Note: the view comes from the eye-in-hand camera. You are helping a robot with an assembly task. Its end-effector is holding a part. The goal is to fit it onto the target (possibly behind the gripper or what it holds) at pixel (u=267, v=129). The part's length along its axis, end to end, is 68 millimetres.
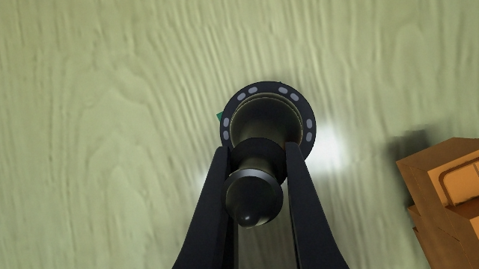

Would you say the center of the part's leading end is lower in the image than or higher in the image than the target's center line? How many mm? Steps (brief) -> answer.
Leading end at (266, 127), target at (267, 129)
Gap along the axis ≈ 7.1 mm
Pushed straight on, it lands at (267, 127)
Its miss has a component of 2.2 px toward the top of the picture
Scale that way ≈ 2.43 px/mm
Offset = 2.2 / 2.43 = 0.9 mm
Answer: 0.9 mm higher

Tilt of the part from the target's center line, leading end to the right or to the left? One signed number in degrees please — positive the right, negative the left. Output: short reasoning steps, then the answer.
Leading end at (266, 127)
50 mm back along its center line: (254, 183)
If it were straight, that would be at (261, 129)
The difference has a component of 7.6 px to the left
At about 3.98 px/mm, that's 7.6 / 3.98 = 1.9 mm
Its tail end leans asin(1.9 / 50) = 2° that way, so its leading end points to the right
Answer: 2

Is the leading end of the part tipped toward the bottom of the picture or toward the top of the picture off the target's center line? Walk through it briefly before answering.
Leading end at (266, 127)
50 mm back along its center line: (254, 183)
If it were straight, that would be at (261, 129)
The difference has a component of 54.3 px toward the bottom of the picture
At about 3.96 px/mm, that's 54.3 / 3.96 = 13.7 mm
Its tail end leans asin(13.7 / 50) = 16° that way, so its leading end points toward the top of the picture
Answer: Up

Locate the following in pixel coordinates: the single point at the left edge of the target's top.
(219, 129)

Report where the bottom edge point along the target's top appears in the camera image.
(267, 177)

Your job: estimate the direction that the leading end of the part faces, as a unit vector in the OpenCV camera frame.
[0.14, -0.31, 0.94]
